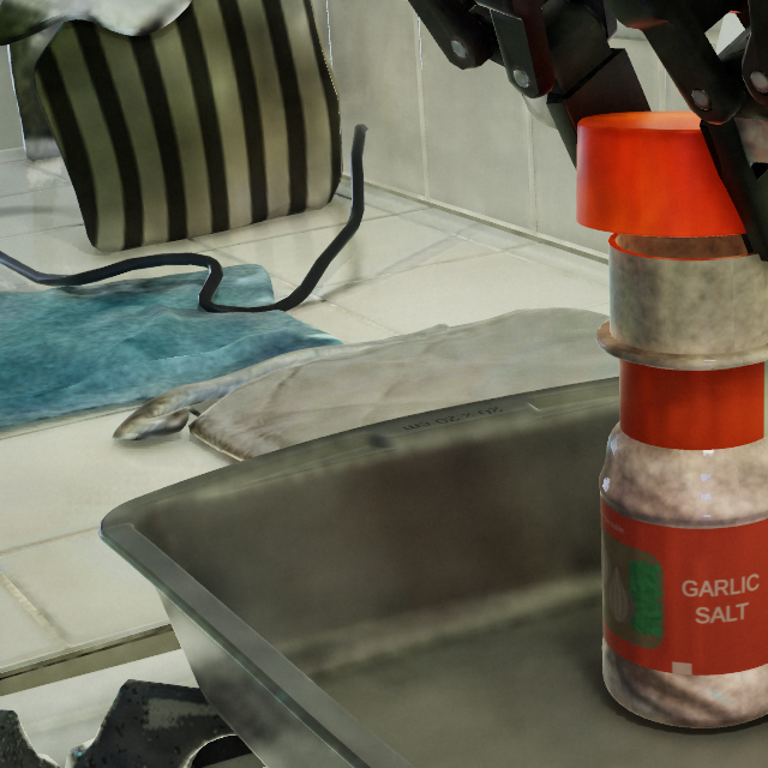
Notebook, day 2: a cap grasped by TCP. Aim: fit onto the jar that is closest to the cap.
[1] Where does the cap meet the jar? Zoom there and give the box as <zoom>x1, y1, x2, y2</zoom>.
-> <zoom>418, 10, 768, 360</zoom>
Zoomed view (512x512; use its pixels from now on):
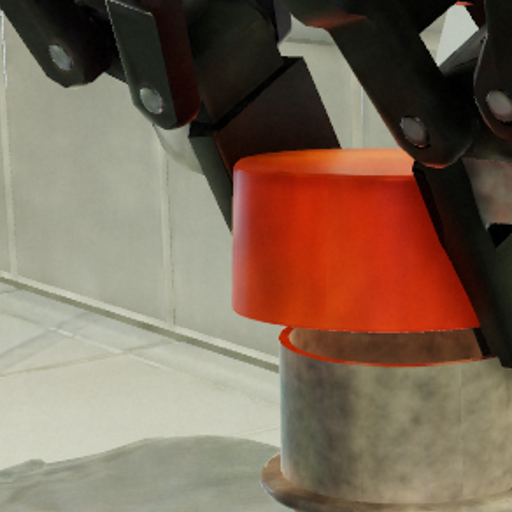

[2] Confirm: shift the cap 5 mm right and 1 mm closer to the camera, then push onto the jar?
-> Not yet. Tilt the cap's top 3° left and 5° closer to the camera, pivoting on its bottom. Then make that move, and guide it straight on.
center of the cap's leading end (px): (375, 310)
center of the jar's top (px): (406, 332)
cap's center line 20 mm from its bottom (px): (379, 177)
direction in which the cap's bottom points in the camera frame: [0.01, 0.97, 0.23]
